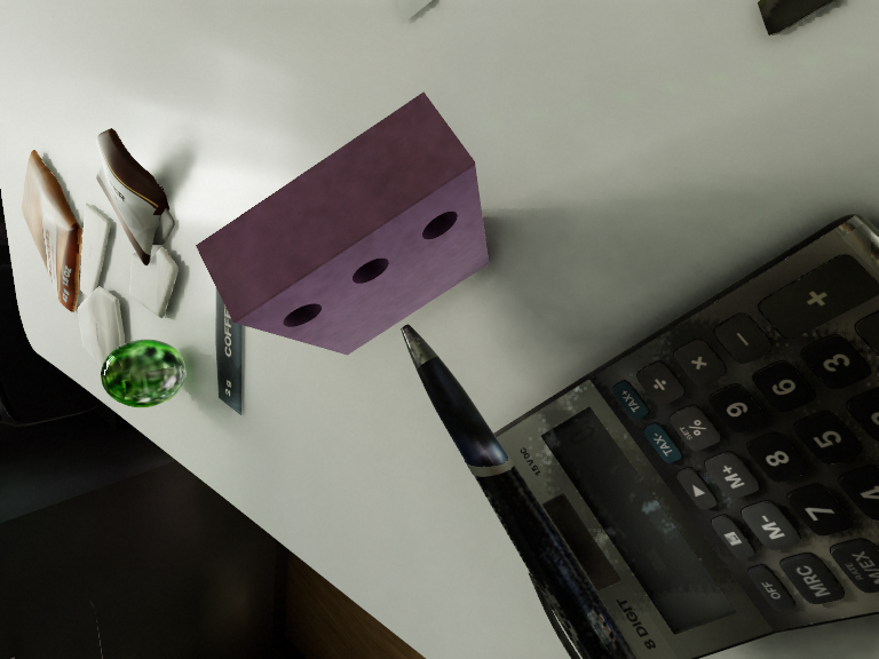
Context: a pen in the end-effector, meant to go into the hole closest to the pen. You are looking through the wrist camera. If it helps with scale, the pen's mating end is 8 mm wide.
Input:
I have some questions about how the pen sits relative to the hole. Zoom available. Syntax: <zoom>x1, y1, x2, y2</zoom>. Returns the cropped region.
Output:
<zoom>280, 210, 470, 400</zoom>
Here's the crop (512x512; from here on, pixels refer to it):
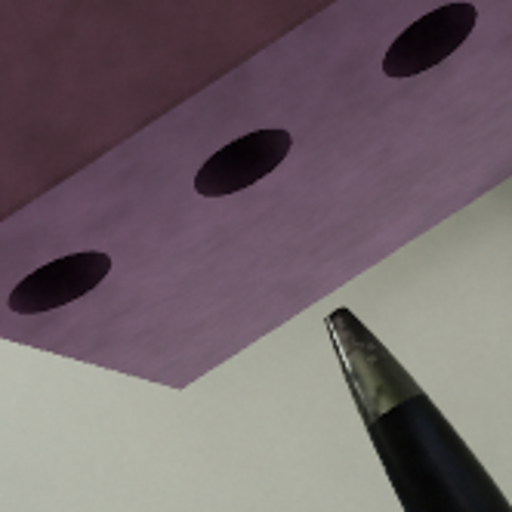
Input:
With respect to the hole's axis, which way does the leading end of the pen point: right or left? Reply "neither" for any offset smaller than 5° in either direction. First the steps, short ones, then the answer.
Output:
Leading end at [336, 314]
20 mm back along its center line: [421, 452]
If it were straight, that would be at [420, 454]
The difference has a component of 1.6 px right
At about 8.53 px/mm, that's 1.6 / 8.53 = 0.2 mm
Its tail end leans asin(0.2 / 20) = 1° that way, so its leading end points left
Answer: neither
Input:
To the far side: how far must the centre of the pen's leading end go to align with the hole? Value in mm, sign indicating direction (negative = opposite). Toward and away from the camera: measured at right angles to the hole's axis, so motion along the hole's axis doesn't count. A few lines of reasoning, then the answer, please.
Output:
Leading end at [336, 314], hole at [243, 163]
Gap along the axis ≈ 21.1 mm
Pushed straight in, it lands at [252, 176]
Its miss has a component of 16.1 px to the far side
Scale that way ≈ 3.4 px/mm
Offset = 16.1 / 3.4 = 4.7 mm
Answer: -4.7
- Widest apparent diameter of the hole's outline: 109 px
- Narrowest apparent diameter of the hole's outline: 47 px
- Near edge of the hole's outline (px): [230, 142]
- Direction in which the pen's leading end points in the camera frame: [-0.52, -0.82, 0.25]
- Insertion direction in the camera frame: [-0.52, -0.83, 0.23]
